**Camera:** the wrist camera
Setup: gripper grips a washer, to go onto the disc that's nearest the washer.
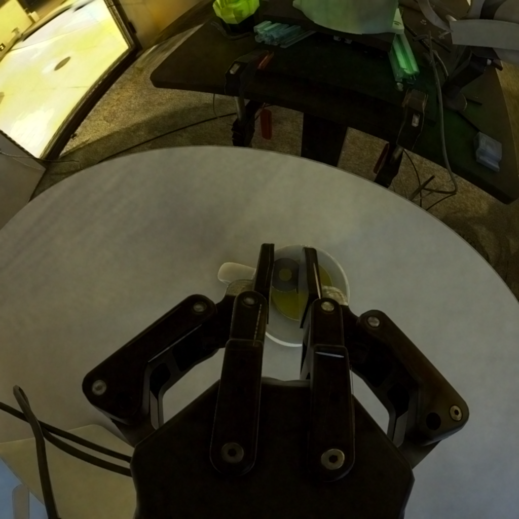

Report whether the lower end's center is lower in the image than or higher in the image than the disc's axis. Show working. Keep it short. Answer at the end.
Lower end at (285,275), disc at (302,289)
Gap along the axis ≈ 8.3 mm
Pushed straight on, it lands at (285,277)
Its miss has a component of 11.6 px up in the image
Scale that way ≈ 1.7 px/mm
Offset = 11.6 / 1.7 = 6.8 mm
=> higher
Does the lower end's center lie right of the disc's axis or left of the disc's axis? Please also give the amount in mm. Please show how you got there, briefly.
Lower end at (285,275), disc at (302,289)
Gap along the axis ≈ 8.3 mm
Pushed straight on, it lands at (285,277)
Its miss has a component of 16.9 px left
Scale that way ≈ 1.72 px/mm
Offset = 16.9 / 1.72 = 9.8 mm
=> left, 9.8 mm
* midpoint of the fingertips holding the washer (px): (287,259)
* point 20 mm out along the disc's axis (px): (304,283)
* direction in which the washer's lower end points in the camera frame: [0.02, 0.21, 0.98]
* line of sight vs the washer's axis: 10°
